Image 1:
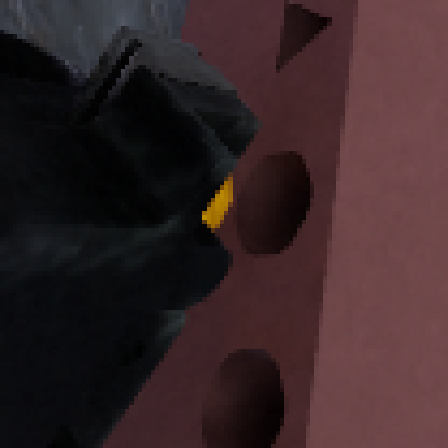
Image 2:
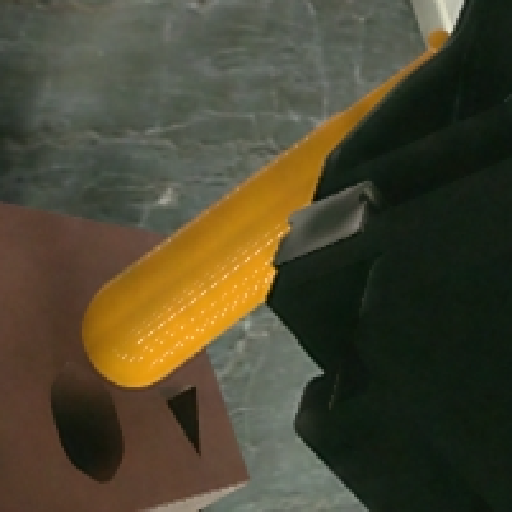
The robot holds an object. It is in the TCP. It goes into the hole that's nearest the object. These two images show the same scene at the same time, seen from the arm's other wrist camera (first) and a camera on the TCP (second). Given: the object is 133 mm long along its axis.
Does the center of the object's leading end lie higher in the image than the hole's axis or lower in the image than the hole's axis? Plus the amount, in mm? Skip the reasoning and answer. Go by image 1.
4.1 mm lower

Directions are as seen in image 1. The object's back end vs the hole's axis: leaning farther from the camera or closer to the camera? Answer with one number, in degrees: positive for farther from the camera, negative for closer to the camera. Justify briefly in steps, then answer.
If it were straight, the object would be seen about 52° from end-on
It's seen about 63° from end-on
Its back end leans 63 - 52 = 11° farther from the camera, so its leading end points closer to the camera
=> 11

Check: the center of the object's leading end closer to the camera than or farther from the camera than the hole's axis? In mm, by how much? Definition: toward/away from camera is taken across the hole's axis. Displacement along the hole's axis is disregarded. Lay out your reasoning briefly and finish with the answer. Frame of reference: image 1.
Image 1: leading end at (219, 207), hole at (272, 202)
Image 2: leading end at (96, 358), hole at (88, 421)
Let g be the gap along the axis, d the offset away from image 1's camera, and s the offset downward in image 1
s ≈ 4.1 mm
In image 1 it looks 7.8 mm out along the axis: 0.76 g + 0.65 d - 0.01 s = 7.8
In image 2 it looks -7.6 mm across the axis (down is positive): -0.85 d - 0.53 s = -7.6
Solving: g = 4.9 mm, d = 6.4 mm
=> 6.4 mm farther
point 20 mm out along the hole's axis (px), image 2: (202, 357)
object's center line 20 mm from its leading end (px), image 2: (205, 276)
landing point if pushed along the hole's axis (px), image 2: (69, 373)
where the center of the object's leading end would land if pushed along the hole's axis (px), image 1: (240, 216)
